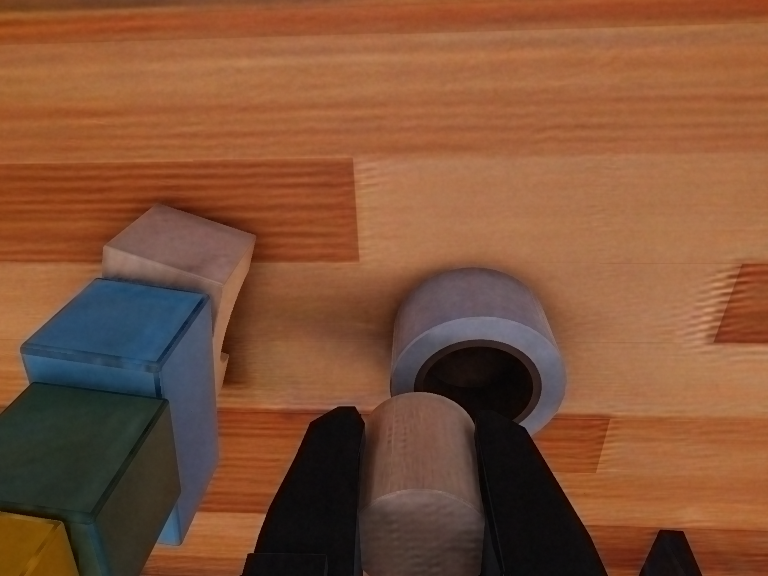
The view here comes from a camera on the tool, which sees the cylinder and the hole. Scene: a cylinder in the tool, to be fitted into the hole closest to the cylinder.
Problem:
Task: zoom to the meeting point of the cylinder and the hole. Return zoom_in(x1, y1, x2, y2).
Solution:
zoom_in(270, 186, 660, 576)
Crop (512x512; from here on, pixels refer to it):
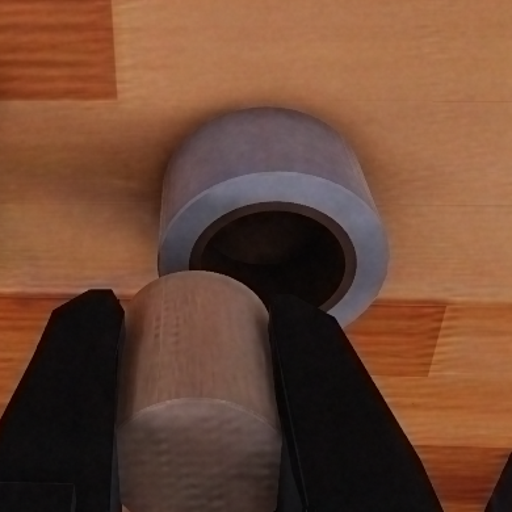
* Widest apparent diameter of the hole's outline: 146 px
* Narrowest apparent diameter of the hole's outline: 109 px
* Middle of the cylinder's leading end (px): x=195, y=330
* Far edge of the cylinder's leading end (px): x=201, y=387
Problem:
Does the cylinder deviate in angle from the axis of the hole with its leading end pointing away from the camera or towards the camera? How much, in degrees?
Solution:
Away, 7°
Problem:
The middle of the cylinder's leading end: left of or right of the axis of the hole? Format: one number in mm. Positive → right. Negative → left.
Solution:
-15.8
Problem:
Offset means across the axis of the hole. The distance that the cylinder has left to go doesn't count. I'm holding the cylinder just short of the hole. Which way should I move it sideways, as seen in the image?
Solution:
Right.
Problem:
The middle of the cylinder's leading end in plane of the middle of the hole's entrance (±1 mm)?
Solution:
No
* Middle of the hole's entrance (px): x=271, y=268
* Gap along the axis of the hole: 17.2 mm
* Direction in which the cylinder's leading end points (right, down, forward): [0.06, -0.40, 0.91]
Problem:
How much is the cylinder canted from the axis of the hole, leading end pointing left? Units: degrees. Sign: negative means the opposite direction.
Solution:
1
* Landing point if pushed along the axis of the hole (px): x=195, y=268
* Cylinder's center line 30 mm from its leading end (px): x=197, y=466
